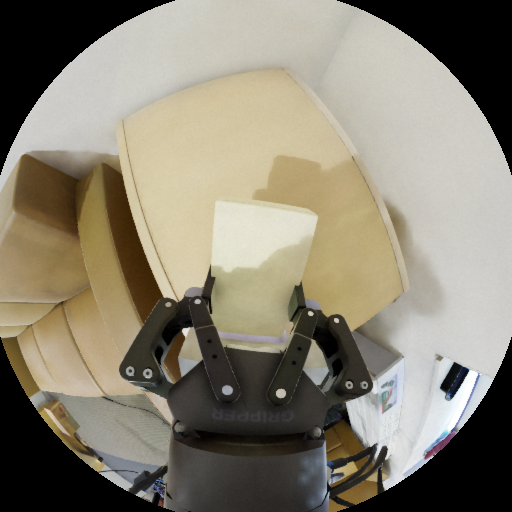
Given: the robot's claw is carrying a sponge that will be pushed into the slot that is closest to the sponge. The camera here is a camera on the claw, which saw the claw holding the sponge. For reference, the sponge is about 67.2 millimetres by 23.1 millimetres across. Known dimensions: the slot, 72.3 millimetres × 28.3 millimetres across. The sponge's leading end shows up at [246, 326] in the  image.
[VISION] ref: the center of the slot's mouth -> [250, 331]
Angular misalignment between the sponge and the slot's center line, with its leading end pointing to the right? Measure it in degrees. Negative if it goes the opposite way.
-1
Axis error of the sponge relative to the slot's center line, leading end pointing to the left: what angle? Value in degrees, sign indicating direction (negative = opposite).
+1
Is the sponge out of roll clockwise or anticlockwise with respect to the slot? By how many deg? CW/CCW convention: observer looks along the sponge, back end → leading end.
0°
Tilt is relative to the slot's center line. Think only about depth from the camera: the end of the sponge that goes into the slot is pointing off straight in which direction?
Away from the camera
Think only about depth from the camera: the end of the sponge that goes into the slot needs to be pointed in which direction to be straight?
Toward the camera
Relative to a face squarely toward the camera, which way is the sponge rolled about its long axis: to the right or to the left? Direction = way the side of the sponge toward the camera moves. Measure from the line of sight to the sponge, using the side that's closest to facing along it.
Right
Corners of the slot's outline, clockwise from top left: [216, 318], [284, 325], [289, 343], [211, 336]
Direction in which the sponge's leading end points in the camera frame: [-0.14, 0.90, 0.41]
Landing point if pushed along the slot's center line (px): [246, 330]
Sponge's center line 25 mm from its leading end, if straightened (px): [250, 305]
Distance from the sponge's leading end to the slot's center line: 4.5 mm
